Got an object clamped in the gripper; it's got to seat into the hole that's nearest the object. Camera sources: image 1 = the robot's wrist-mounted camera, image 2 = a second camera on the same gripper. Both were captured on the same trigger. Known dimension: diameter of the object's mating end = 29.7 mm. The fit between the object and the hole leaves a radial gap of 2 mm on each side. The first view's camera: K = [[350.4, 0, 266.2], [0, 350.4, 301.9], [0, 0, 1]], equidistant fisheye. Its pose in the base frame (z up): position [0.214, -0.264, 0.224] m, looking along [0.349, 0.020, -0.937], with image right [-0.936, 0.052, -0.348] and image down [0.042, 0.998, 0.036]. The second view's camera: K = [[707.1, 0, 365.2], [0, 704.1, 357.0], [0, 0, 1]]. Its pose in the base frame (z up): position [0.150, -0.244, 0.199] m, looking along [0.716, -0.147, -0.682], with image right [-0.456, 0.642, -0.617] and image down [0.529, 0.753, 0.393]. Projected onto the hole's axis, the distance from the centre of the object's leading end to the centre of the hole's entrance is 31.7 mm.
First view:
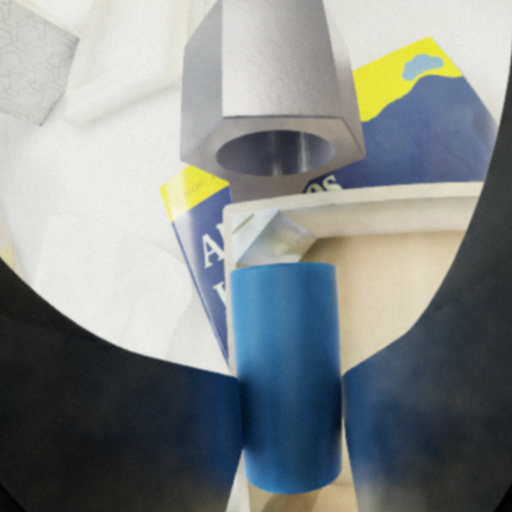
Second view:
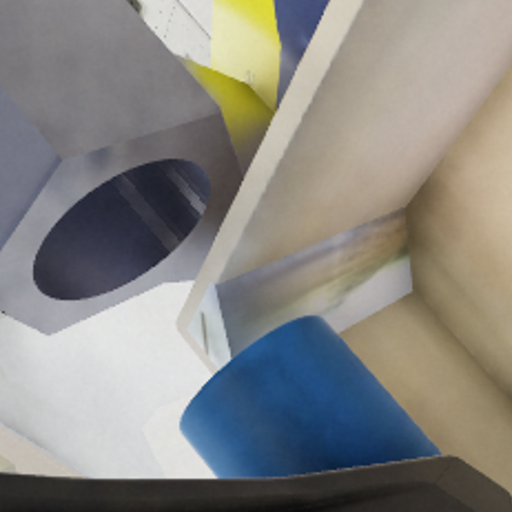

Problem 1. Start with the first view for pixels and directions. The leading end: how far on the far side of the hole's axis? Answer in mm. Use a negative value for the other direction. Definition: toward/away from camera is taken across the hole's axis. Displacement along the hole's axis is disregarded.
1.9

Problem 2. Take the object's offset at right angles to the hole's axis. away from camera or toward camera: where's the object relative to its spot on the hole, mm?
away from camera, 1.9 mm

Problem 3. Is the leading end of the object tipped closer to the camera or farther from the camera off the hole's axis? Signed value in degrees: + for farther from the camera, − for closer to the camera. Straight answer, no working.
0

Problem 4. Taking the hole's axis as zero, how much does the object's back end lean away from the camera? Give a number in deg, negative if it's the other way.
0

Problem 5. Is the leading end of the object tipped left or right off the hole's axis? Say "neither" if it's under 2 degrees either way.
neither
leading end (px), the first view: (282, 267)
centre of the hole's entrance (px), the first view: (275, 156)
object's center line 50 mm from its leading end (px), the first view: (292, 441)
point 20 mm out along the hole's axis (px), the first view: (279, 224)
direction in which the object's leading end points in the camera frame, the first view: [-0.06, -1.00, -0.02]
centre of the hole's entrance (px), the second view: (127, 233)
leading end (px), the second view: (251, 371)
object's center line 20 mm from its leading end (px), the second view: (329, 465)
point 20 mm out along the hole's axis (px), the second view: (199, 321)
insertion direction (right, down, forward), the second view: [-0.64, -0.75, 0.15]
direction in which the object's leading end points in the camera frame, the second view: [-0.65, -0.75, 0.16]
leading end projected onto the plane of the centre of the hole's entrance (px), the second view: (136, 232)
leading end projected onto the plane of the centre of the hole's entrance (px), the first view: (276, 158)
